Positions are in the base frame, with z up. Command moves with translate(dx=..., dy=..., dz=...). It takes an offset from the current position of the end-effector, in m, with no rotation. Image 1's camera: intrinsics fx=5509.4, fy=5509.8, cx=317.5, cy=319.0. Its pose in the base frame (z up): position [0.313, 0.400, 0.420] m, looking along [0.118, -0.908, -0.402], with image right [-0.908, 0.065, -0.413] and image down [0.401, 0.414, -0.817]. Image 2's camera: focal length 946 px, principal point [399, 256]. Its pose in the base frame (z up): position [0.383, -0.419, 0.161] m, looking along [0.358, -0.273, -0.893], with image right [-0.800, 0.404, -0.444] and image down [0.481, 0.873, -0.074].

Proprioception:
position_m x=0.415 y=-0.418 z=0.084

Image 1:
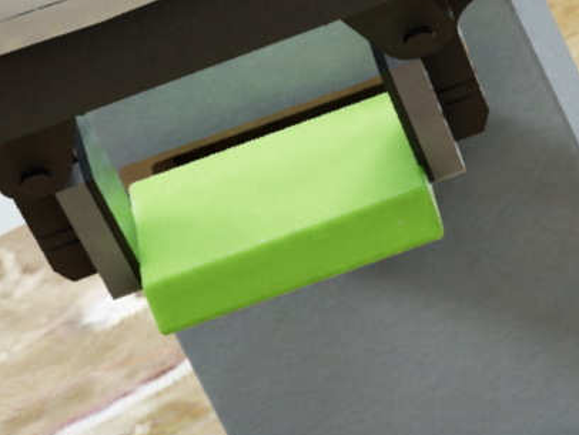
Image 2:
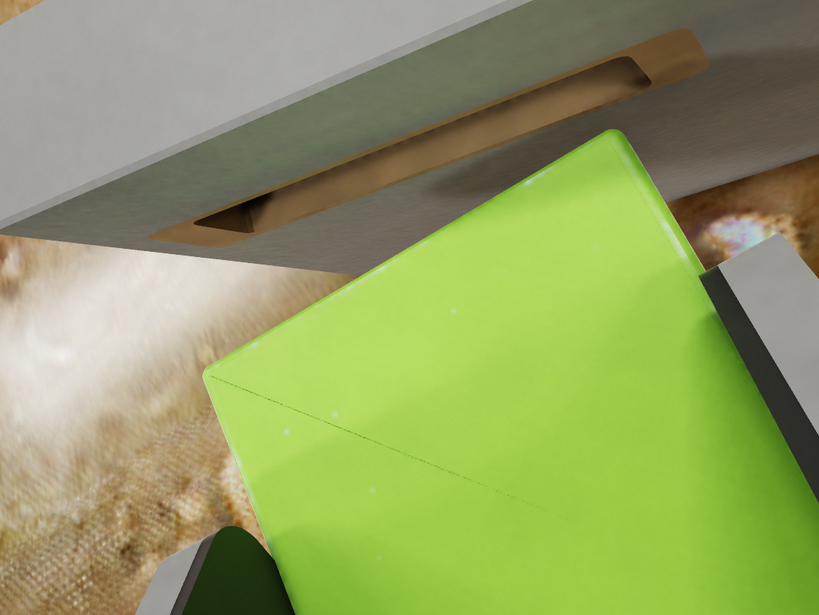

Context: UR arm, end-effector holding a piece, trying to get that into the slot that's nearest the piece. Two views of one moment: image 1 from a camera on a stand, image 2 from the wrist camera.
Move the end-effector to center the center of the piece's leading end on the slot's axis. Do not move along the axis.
translate(dx=-0.001, dy=0.000, dz=-0.004)
